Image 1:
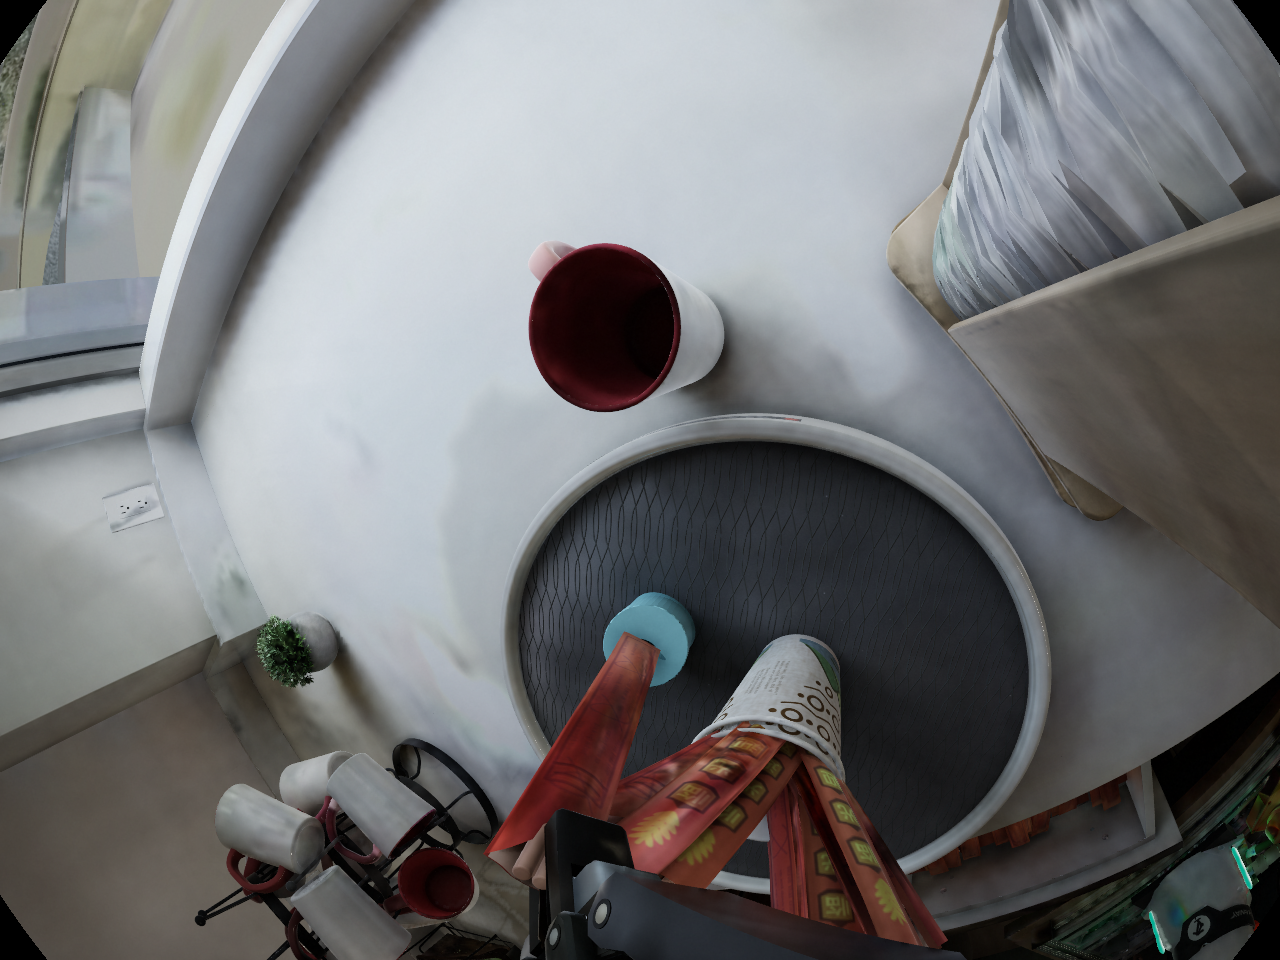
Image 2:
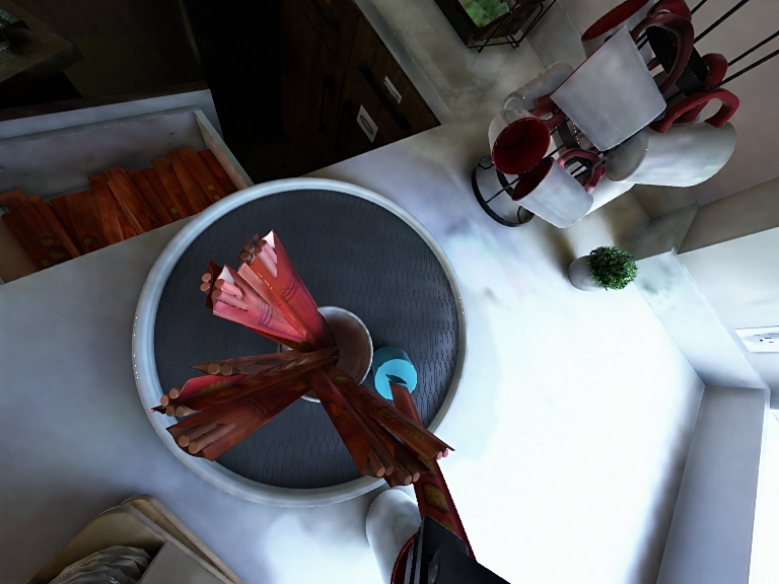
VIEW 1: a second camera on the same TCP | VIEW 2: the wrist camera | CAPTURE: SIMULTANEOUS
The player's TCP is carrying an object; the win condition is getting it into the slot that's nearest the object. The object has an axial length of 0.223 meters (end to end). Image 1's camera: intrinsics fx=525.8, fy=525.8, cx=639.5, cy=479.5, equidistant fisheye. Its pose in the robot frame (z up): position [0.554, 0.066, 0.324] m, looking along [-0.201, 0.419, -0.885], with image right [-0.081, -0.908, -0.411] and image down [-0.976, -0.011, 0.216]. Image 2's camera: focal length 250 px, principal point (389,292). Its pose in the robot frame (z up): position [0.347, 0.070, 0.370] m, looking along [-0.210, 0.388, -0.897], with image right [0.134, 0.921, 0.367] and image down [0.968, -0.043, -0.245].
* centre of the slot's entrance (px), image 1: (645,646)

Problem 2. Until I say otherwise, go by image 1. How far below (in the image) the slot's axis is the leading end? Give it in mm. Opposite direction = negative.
-4.5

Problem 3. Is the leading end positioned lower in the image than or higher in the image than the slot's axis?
higher
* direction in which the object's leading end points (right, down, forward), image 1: [0.12, 0.03, 0.99]

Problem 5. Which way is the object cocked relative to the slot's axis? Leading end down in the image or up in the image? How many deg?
up, 5°

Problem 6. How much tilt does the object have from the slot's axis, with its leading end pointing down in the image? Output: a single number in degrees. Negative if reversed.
-5

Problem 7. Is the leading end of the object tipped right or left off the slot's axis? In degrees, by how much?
left, 1°
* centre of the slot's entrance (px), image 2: (396,379)
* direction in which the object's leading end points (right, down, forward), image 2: [-0.09, -0.02, 1.00]
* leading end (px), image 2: (397,383)

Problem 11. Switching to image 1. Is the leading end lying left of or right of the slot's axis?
left

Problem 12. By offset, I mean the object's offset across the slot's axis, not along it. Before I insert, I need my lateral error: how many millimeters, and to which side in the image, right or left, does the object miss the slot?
1.4 mm, left
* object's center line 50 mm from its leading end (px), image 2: (403,401)
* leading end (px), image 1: (642,640)
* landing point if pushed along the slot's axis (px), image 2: (397,382)
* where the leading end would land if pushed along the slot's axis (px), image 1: (643,639)

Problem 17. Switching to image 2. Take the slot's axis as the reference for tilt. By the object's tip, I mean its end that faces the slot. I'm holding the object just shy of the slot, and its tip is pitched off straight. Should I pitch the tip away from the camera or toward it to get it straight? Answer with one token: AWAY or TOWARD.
TOWARD
